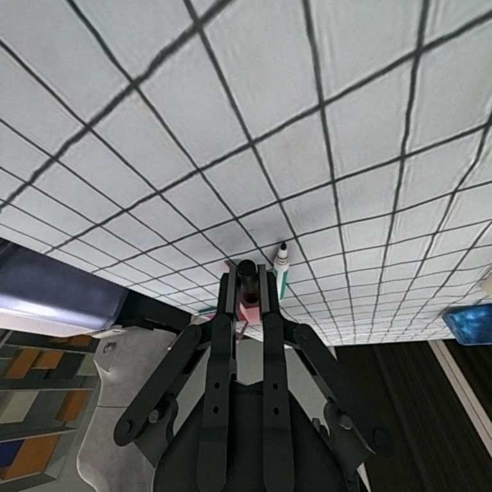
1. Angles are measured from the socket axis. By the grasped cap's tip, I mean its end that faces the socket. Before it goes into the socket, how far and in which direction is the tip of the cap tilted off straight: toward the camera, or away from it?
9.5° away from the camera
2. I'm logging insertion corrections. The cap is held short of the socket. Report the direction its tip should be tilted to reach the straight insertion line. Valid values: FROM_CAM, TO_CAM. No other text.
TO_CAM
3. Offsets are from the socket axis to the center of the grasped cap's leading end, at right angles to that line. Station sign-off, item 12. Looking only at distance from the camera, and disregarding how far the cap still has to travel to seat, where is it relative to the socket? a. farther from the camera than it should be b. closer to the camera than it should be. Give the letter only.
a
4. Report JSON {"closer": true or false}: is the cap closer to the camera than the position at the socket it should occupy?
{"closer": false}
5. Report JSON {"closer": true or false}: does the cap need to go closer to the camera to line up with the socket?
{"closer": true}
